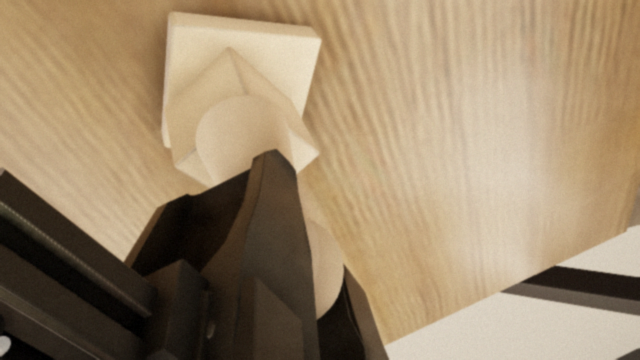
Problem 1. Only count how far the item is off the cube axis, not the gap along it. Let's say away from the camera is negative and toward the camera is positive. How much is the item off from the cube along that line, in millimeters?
+11.7 mm
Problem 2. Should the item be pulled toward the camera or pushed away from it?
pushed
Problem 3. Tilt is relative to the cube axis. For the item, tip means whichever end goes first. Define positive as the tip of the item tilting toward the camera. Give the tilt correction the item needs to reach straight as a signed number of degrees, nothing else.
6.9
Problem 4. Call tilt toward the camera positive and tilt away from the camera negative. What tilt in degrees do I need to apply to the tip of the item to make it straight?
+6.9°
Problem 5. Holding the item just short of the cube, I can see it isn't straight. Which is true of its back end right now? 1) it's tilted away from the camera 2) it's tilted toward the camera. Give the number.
2
